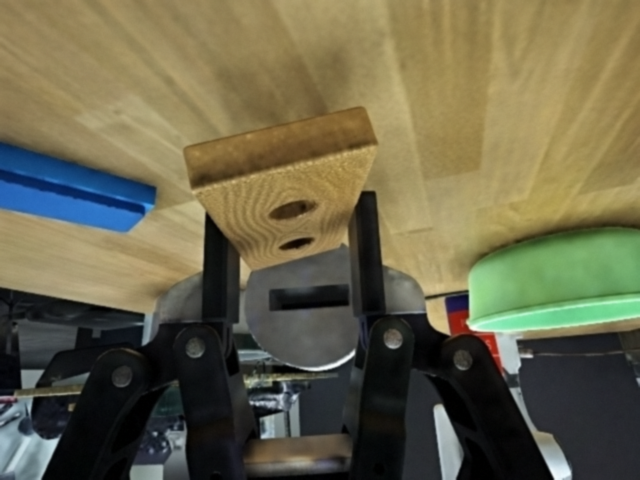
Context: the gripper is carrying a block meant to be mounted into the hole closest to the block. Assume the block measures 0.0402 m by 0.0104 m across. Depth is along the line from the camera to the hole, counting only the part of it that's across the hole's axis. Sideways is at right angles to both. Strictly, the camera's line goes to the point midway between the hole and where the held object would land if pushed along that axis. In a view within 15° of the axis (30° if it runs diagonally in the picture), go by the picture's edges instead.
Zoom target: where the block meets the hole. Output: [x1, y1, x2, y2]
[100, 0, 460, 360]
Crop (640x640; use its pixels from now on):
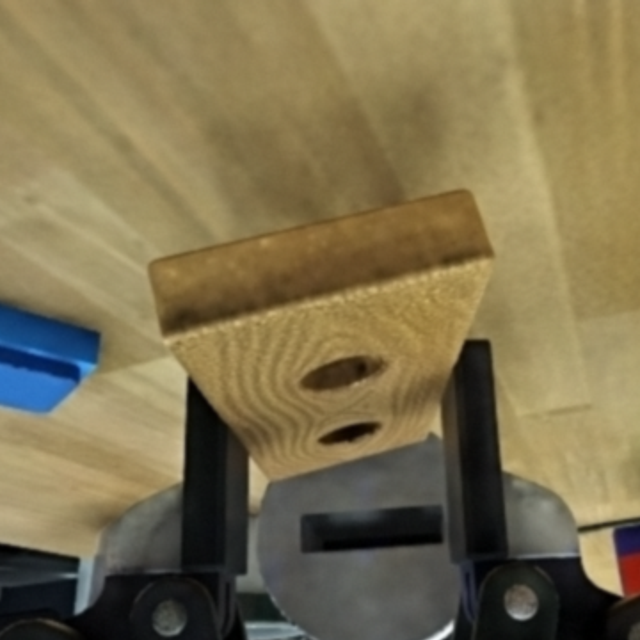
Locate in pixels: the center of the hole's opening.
[372, 528]
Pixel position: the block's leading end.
[343, 441]
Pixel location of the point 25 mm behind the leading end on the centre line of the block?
[340, 413]
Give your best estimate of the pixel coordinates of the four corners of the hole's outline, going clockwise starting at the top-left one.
[300, 514], [443, 504], [447, 543], [300, 553]
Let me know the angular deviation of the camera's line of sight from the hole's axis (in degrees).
13 deg
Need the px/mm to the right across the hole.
3.6
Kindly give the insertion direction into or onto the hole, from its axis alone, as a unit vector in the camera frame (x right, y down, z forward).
[0.06, 0.35, 0.93]
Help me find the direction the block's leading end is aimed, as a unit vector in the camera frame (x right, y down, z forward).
[-0.04, 0.26, 0.96]
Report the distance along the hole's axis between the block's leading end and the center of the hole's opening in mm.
Unclear from nearly end-on: roughly 25 to 45 mm. A look from the side would settle it.
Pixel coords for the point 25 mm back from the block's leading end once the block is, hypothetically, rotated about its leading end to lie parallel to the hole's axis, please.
[328, 402]
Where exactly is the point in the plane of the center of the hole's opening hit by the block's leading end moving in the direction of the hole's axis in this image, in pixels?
[357, 476]
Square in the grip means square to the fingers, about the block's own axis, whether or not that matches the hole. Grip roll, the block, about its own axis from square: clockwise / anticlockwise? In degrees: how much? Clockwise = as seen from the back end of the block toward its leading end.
Anticlockwise, 14 deg
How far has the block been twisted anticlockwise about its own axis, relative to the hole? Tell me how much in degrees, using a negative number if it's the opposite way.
13
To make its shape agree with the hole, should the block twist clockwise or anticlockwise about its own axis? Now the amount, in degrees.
Clockwise, 13 deg
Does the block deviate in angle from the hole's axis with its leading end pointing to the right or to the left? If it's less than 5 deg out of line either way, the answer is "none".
none
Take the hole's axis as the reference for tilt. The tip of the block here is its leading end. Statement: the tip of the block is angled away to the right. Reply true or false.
false
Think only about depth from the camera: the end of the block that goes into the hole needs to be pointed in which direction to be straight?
Toward the camera
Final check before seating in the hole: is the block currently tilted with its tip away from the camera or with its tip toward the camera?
It is tilted with its tip 7° away from the camera.
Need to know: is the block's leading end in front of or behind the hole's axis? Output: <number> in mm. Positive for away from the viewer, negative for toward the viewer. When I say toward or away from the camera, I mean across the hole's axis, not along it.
16.0
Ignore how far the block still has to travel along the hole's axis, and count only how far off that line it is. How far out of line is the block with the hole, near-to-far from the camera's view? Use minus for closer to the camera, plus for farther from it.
+16.0 mm
